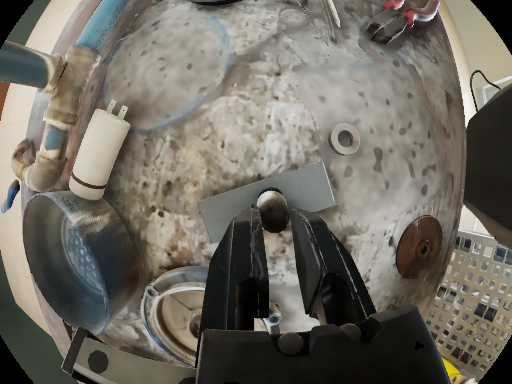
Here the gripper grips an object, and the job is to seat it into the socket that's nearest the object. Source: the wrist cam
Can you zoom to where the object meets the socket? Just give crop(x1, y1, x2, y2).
crop(230, 150, 330, 250)
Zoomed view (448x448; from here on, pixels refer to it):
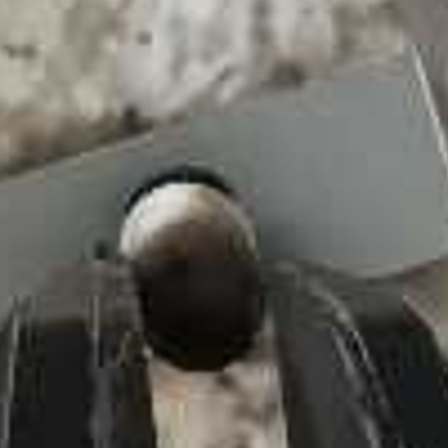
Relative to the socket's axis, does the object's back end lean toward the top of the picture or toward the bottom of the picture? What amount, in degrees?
down, 19 degrees
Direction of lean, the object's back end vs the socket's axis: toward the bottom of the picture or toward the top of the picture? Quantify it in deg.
down, 19 degrees
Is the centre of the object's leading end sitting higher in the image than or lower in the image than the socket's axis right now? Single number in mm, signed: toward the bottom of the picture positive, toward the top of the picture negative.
0
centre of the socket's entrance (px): (186, 235)
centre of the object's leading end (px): (186, 246)
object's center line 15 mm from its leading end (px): (196, 307)
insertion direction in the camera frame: [0.04, -0.07, 1.00]
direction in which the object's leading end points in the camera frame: [-0.01, -0.39, 0.92]
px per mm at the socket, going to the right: 7.4
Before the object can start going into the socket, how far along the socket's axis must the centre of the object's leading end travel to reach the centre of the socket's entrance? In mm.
Can't tell exactly from nearly end-on: about 0 to 11 mm. A side view would settle it.
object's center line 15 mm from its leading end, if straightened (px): (191, 264)
